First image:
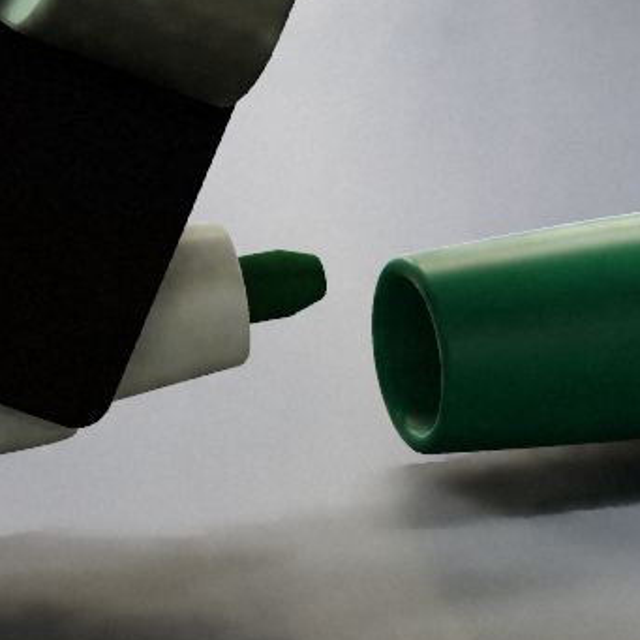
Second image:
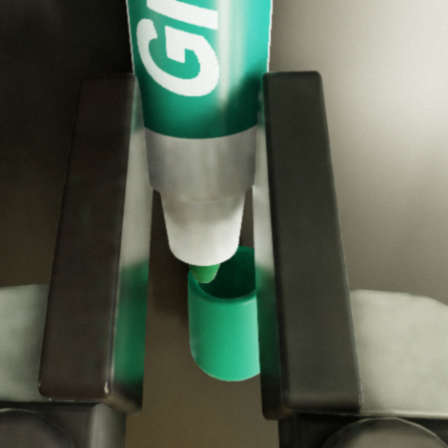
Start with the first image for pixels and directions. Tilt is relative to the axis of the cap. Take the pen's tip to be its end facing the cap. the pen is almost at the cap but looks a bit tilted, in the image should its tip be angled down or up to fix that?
its tip should be angled down.

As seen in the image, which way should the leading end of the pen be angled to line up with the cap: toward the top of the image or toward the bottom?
bottom

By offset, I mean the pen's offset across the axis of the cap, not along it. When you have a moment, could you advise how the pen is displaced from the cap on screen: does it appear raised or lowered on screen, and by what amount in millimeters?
Raised, 7.0 mm

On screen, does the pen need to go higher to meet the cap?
No

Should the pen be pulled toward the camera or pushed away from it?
pushed

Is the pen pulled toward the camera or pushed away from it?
pulled

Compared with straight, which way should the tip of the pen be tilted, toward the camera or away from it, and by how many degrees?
Away from the camera, 7°

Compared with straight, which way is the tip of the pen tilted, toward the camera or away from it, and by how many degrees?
Toward the camera, 7°
